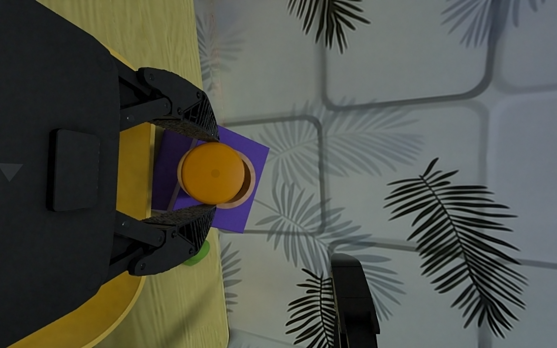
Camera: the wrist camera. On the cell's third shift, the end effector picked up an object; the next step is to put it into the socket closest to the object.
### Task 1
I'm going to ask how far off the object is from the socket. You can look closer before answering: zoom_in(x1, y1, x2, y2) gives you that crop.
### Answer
zoom_in(90, 90, 280, 280)
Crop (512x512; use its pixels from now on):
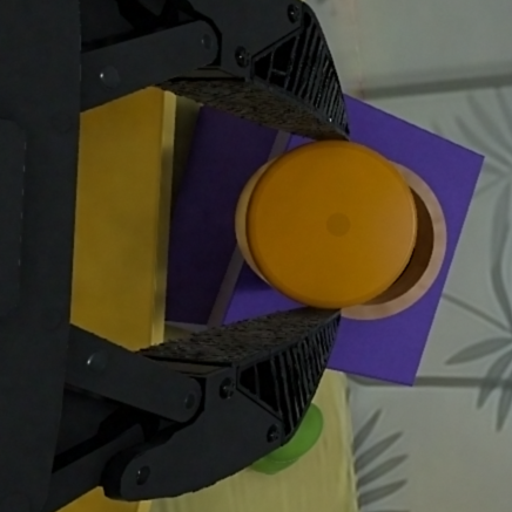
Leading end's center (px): [314, 222]
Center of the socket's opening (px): [372, 238]
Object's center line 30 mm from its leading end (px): [333, 224]
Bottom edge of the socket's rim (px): [372, 305]
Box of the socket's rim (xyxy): [302, 172, 434, 305]
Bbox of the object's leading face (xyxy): [235, 150, 384, 294]
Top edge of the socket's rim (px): [371, 172]
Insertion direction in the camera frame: [-0.50, -0.02, 0.87]
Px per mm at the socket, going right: 2.3
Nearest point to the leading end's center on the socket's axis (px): [386, 240]
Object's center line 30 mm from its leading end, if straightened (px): [333, 224]
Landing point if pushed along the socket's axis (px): [303, 221]

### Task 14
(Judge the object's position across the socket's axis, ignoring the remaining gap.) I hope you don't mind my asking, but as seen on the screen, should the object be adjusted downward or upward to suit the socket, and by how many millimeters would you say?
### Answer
Downward, 7.6 mm

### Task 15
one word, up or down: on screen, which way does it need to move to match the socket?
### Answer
down

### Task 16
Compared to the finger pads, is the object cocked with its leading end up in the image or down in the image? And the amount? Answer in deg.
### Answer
0°
